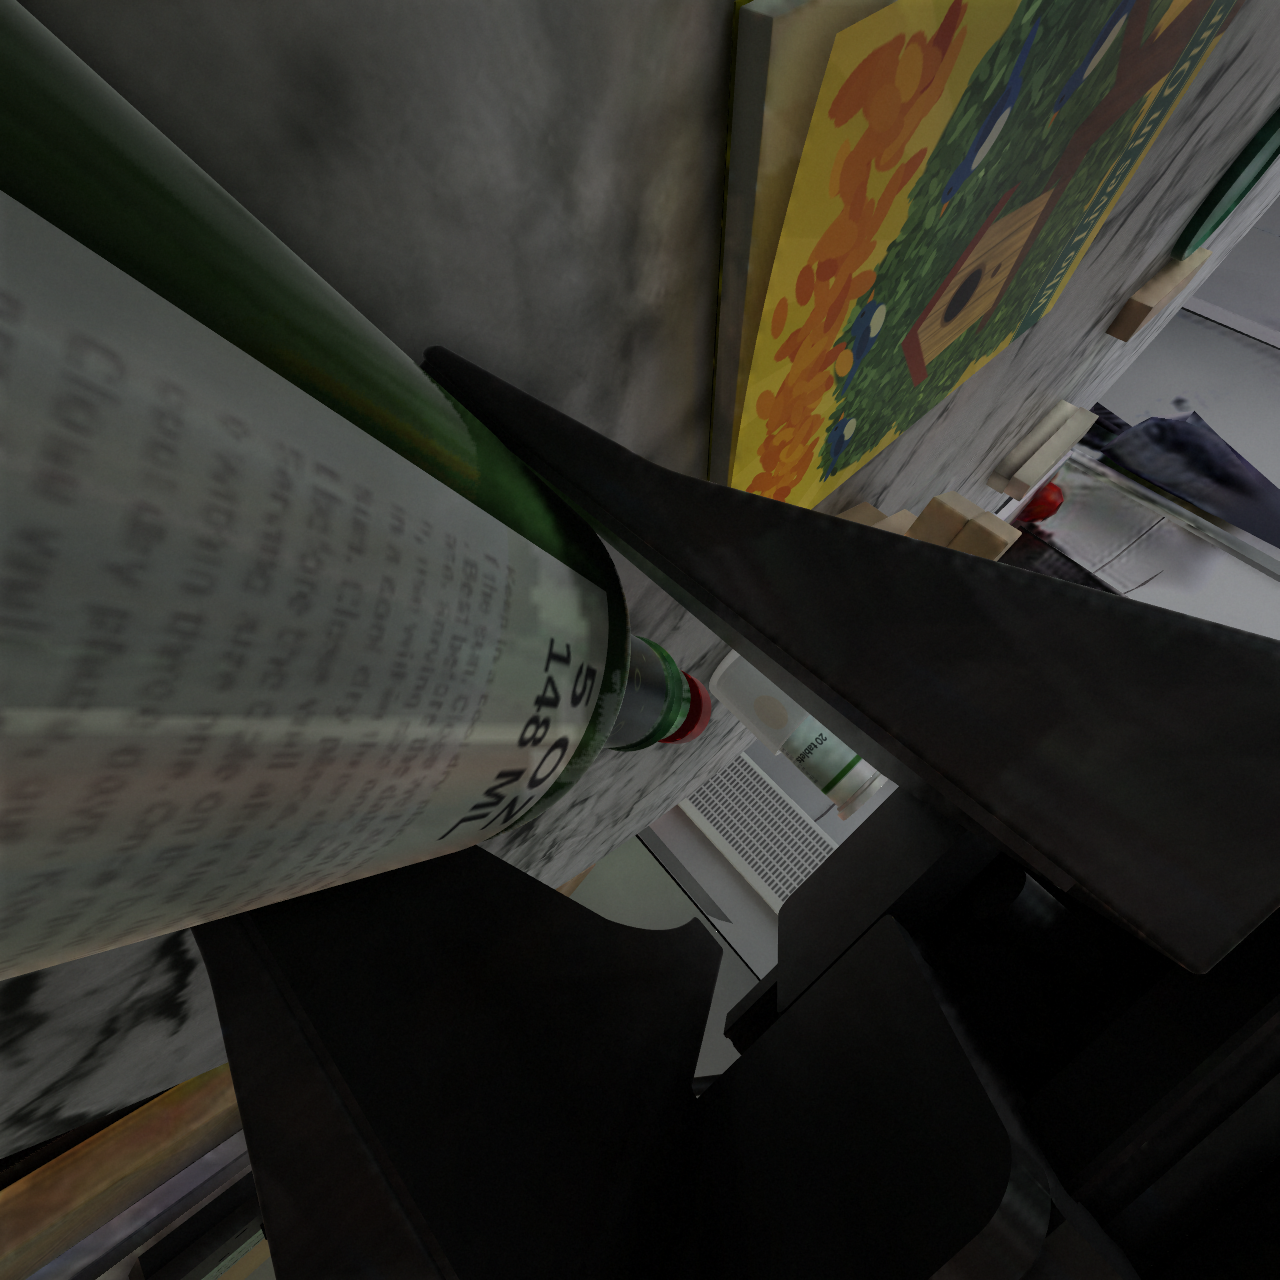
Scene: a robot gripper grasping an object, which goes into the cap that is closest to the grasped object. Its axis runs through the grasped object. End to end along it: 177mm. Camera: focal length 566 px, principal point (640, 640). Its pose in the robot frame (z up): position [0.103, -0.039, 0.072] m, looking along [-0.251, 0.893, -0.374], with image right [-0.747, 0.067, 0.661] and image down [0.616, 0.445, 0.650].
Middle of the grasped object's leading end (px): (649, 698)
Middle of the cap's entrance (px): (665, 704)
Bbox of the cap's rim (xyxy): [631, 668, 701, 741]
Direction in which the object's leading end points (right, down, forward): [0.32, 0.17, 0.93]
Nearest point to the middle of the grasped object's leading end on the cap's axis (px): (636, 695)
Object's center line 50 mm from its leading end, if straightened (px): (562, 670)
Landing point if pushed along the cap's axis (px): (677, 707)
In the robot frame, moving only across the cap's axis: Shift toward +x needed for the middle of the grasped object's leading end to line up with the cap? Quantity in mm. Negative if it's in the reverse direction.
1.8
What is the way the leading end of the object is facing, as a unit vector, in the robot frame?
[-0.37, 0.93, -0.02]
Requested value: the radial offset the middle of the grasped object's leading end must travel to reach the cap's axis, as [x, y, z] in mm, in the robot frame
[1.8, 0.7, -3.2]
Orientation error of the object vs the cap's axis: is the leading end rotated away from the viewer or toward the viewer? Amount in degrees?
Away, 1 degree
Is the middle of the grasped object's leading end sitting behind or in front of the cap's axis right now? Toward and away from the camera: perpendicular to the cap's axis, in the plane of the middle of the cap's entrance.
In front
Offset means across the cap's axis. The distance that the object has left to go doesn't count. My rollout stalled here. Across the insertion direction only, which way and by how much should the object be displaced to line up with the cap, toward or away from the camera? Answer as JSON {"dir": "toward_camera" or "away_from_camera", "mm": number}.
{"dir": "away_from_camera", "mm": 3.8}
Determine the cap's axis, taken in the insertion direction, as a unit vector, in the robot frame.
[-0.36, 0.93, 0.00]
